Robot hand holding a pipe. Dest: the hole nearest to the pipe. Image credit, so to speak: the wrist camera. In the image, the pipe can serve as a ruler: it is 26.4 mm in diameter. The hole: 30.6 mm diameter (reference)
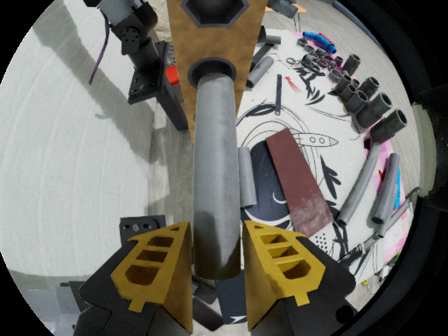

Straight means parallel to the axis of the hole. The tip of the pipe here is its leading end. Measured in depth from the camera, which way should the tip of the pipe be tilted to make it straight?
Away from the camera

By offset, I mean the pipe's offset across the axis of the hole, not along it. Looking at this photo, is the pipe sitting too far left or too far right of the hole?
It's sitting too far right.

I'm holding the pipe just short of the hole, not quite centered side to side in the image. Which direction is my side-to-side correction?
Leftward.

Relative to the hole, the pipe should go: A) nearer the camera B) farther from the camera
A

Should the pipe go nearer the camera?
Yes

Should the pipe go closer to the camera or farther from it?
Closer

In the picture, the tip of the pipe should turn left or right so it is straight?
left

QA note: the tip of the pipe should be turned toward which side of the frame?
Left
